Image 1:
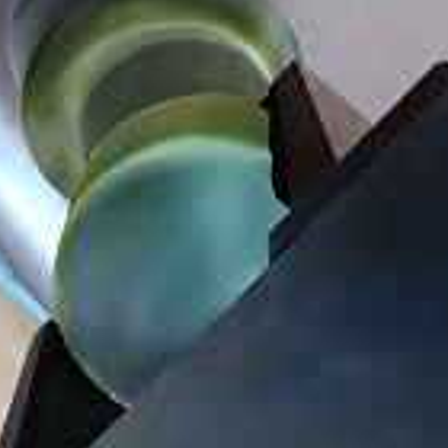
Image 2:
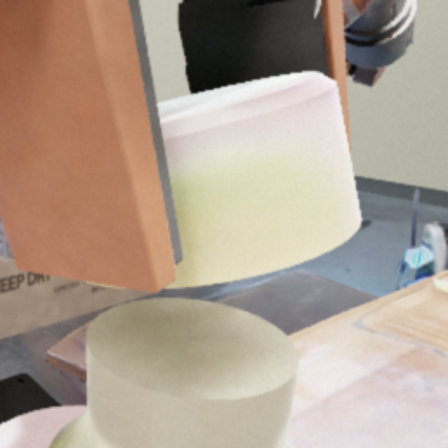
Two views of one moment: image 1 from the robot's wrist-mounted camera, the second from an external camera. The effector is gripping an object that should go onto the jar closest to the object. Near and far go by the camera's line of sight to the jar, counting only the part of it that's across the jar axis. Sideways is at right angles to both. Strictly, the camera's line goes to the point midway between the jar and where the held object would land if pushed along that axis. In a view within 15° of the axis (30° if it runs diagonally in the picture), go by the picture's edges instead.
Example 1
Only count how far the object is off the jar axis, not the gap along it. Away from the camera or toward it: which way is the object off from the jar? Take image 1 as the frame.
away

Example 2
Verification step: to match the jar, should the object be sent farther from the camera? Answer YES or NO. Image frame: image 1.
NO

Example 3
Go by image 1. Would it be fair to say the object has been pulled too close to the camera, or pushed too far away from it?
pushed

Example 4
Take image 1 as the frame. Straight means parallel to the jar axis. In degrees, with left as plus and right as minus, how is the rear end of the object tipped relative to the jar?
+12°

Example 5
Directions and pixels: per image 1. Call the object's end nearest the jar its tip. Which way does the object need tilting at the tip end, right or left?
Left

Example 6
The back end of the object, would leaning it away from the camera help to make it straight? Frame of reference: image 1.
Yes

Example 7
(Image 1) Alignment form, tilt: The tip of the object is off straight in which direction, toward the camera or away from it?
The tip is off straight by 8° away from the camera.

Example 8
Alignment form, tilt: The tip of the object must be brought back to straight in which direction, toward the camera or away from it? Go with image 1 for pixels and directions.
The tip must be brought back 8° toward the camera.
